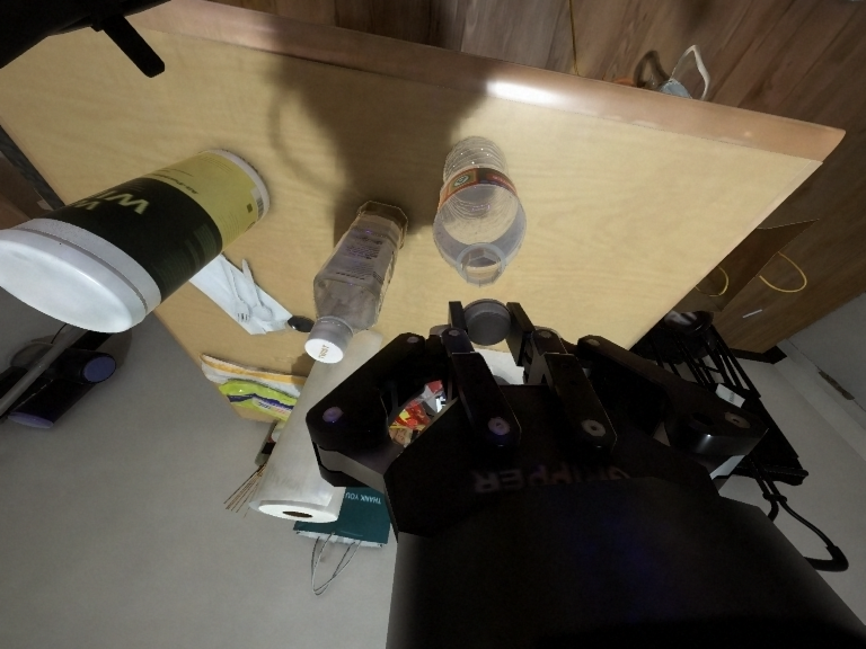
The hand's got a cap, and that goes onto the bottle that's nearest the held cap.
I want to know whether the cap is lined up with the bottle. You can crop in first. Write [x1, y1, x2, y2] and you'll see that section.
[450, 230, 580, 360]
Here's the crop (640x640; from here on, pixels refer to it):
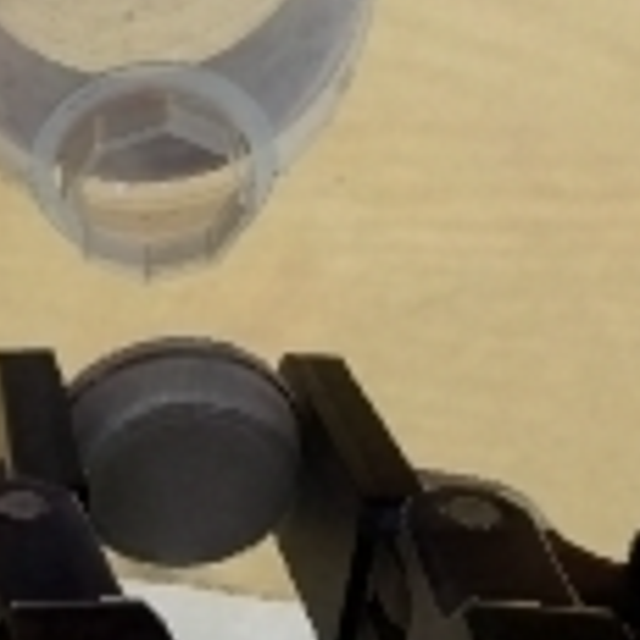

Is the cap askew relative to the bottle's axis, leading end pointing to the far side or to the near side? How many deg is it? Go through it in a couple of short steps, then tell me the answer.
If it were straight, the cap would be seen about 44° from end-on
It's seen about 36° from end-on
Its tail end leans 44 - 36 = 8° to the near side, so its leading end points to the far side
=> Far side, 8°

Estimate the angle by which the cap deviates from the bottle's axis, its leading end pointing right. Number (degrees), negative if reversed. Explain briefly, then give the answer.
Leading end at (169, 433)
10 mm back along its center line: (181, 483)
If it were straight, that would be at (173, 494)
The difference has a component of 8.8 px right
At about 8.95 px/mm, that's 8.8 / 8.95 = 1.0 mm
Its tail end leans asin(1.0 / 10) = 6° that way, so its leading end points left
=> -6

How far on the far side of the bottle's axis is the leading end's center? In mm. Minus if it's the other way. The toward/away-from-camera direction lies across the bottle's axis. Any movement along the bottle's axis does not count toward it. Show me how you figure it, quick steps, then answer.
Leading end at (169, 433), bottle at (158, 208)
Gap along the axis ≈ 24.3 mm
Pushed straight on, it lands at (161, 307)
Its miss has a component of 98.6 px to the far side
Scale that way ≈ 6.28 px/mm
Offset = 98.6 / 6.28 = 15.7 mm
=> 15.7
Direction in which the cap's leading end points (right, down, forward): [0.02, -0.58, 0.81]
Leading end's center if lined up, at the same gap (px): (166, 333)
